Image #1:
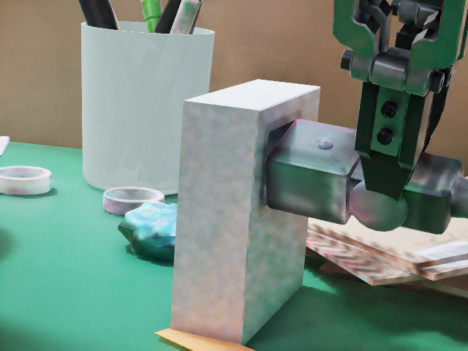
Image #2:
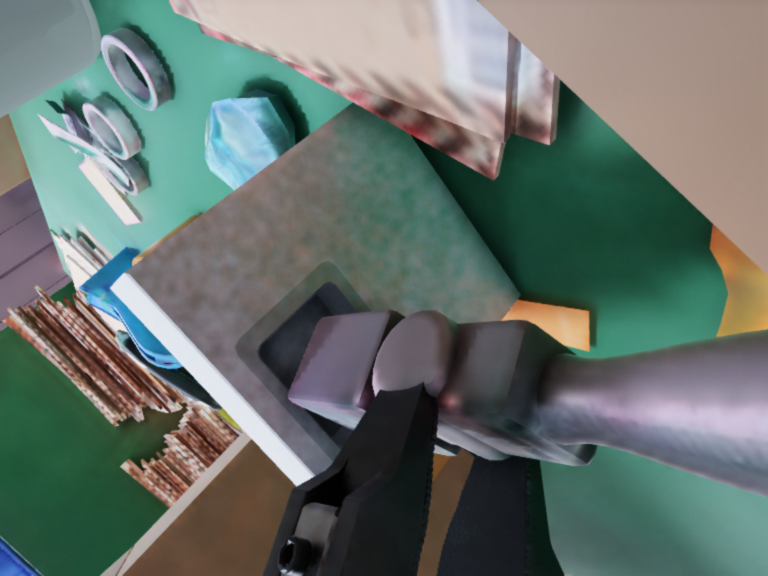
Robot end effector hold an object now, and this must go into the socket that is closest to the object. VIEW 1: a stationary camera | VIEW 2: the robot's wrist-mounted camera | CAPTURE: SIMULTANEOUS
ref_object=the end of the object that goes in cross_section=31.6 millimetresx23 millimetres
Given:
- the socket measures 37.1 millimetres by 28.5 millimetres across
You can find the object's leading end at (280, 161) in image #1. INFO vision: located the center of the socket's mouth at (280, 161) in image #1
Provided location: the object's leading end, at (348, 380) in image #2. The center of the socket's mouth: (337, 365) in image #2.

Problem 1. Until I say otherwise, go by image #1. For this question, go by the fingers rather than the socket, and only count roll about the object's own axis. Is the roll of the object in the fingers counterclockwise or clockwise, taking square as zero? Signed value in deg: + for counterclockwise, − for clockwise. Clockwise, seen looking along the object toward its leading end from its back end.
0.2
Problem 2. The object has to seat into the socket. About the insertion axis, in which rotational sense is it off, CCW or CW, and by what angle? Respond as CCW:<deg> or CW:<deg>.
CCW:22.4
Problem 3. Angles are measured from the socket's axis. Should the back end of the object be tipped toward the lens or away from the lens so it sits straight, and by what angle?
Away from the lens, 3.0°
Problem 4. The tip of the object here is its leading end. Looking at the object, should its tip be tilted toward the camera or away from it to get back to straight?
toward
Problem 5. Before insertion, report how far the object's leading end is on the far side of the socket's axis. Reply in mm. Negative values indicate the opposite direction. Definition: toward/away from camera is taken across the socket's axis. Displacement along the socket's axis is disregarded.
-4.6
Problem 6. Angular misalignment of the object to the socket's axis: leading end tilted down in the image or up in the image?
Up
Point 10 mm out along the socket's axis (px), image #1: (305, 165)
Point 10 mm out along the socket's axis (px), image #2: (356, 365)
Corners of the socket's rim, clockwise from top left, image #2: (253, 351), (330, 277), (410, 377), (345, 455)
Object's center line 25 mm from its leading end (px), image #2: (408, 383)
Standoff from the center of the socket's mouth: 1.3 mm
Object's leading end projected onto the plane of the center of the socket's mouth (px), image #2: (346, 380)
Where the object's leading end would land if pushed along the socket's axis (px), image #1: (277, 161)
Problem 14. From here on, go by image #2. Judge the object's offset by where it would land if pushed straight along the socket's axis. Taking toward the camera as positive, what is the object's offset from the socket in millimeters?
-2.6 mm
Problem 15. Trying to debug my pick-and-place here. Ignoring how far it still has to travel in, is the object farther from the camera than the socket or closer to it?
Farther
